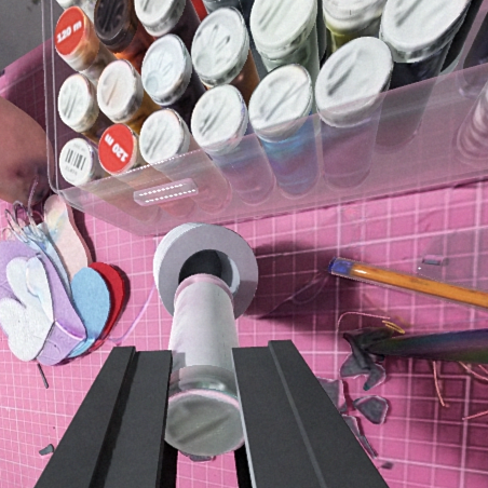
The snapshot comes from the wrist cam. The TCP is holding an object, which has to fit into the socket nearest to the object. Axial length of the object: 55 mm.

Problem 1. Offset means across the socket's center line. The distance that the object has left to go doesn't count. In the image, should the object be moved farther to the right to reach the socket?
Yes
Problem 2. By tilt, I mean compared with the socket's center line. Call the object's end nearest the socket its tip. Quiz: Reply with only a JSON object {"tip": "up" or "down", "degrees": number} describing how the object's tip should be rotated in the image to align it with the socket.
{"tip": "down", "degrees": 8}
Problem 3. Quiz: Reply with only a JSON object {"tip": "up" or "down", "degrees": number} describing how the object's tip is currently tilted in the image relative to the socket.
{"tip": "up", "degrees": 8}
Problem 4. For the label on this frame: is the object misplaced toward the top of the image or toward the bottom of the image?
Bottom
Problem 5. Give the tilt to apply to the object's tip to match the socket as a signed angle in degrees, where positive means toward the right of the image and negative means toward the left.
-12°
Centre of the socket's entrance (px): (209, 282)
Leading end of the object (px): (203, 301)
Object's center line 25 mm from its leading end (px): (203, 338)
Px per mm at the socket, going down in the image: 2.9
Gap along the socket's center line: 4.5 mm
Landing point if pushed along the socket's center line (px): (201, 297)
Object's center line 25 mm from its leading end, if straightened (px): (222, 326)
